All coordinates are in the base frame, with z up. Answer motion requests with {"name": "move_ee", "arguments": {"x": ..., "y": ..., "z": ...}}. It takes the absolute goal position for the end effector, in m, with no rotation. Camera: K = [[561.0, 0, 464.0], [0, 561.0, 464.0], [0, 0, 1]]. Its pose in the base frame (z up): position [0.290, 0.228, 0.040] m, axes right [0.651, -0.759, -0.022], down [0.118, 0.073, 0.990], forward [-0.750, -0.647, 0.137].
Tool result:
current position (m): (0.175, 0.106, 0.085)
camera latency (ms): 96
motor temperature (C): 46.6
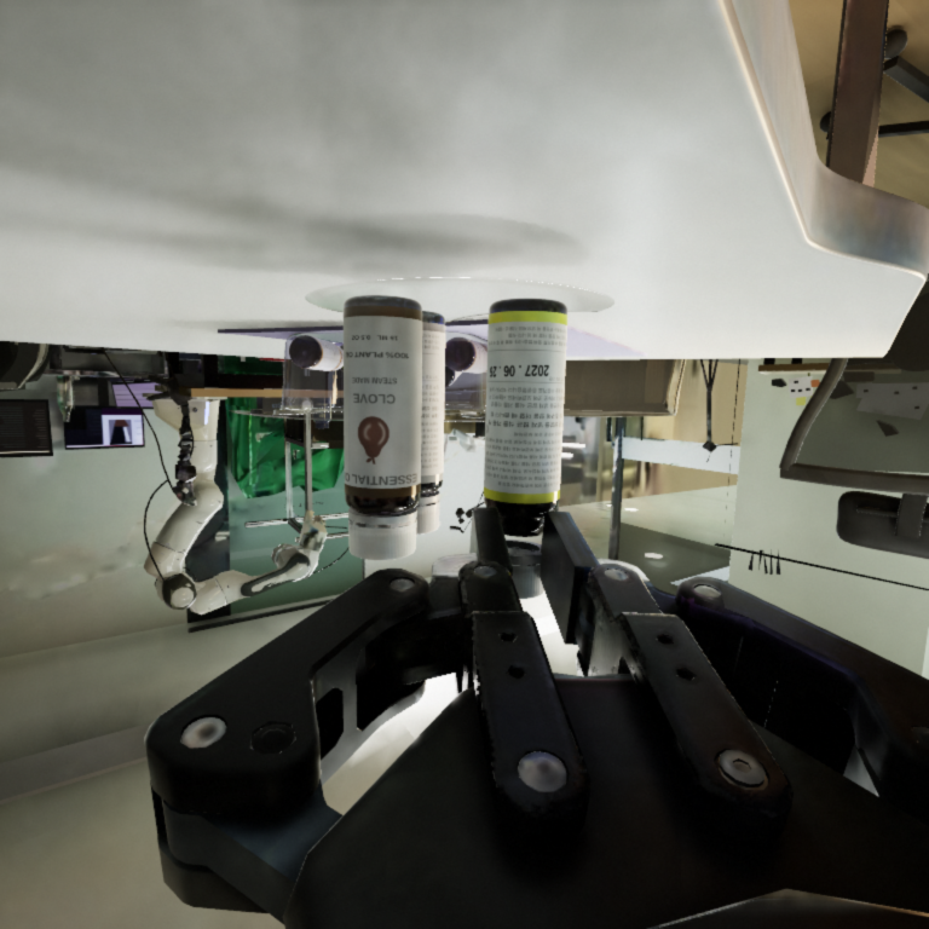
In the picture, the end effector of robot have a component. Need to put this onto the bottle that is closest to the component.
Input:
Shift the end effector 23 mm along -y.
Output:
{"name": "move_ee", "arguments": {"x": 0.175, "y": 0.083, "z": 0.085}}
